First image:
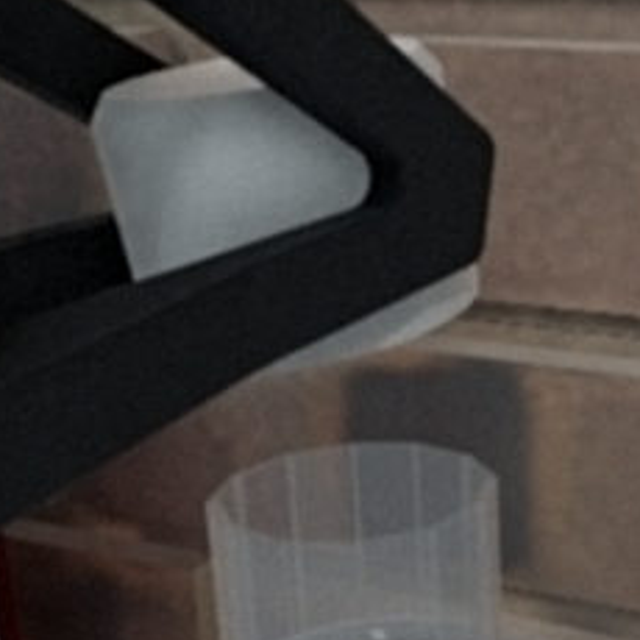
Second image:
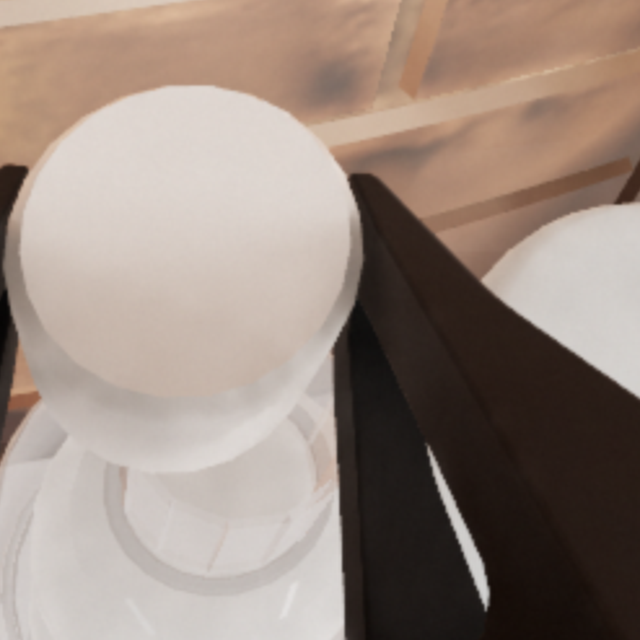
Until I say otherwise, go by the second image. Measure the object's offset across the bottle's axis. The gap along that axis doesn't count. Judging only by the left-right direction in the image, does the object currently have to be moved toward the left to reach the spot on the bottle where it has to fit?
No

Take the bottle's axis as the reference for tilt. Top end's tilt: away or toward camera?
toward

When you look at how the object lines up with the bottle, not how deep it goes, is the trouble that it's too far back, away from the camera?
Yes
